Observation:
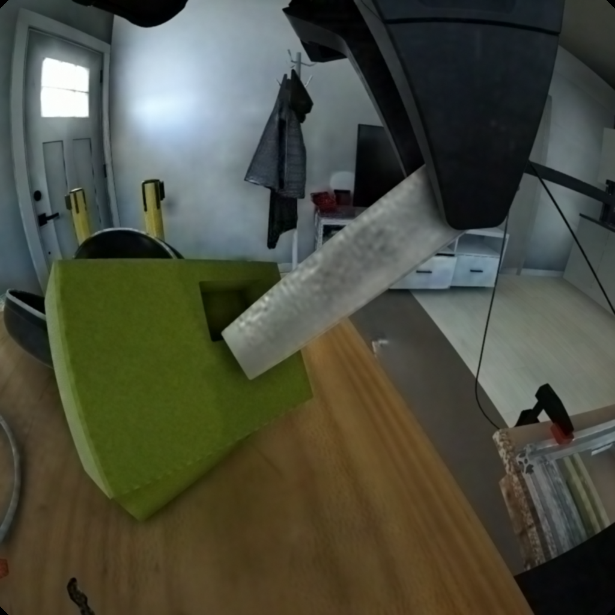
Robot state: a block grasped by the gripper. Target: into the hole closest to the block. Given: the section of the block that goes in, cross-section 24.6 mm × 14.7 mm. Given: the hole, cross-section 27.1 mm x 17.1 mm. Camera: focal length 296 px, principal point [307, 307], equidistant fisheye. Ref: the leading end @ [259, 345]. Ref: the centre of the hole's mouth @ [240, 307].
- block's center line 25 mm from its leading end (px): [324, 296]
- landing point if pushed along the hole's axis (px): [250, 347]
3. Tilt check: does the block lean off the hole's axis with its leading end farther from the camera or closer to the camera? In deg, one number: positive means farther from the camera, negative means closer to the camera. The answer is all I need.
-8
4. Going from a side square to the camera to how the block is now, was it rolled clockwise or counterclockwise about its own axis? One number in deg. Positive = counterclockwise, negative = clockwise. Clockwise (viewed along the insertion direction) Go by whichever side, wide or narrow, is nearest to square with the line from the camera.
-7
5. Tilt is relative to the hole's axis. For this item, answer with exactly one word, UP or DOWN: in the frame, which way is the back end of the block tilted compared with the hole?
UP
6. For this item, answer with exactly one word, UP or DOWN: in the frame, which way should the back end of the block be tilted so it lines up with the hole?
DOWN
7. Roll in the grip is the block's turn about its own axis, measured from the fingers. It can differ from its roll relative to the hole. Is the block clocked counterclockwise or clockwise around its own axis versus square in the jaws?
clockwise
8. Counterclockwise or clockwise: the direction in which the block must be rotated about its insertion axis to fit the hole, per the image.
clockwise
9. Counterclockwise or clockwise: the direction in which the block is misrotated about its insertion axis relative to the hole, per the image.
counterclockwise
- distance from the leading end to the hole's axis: 1.3 cm
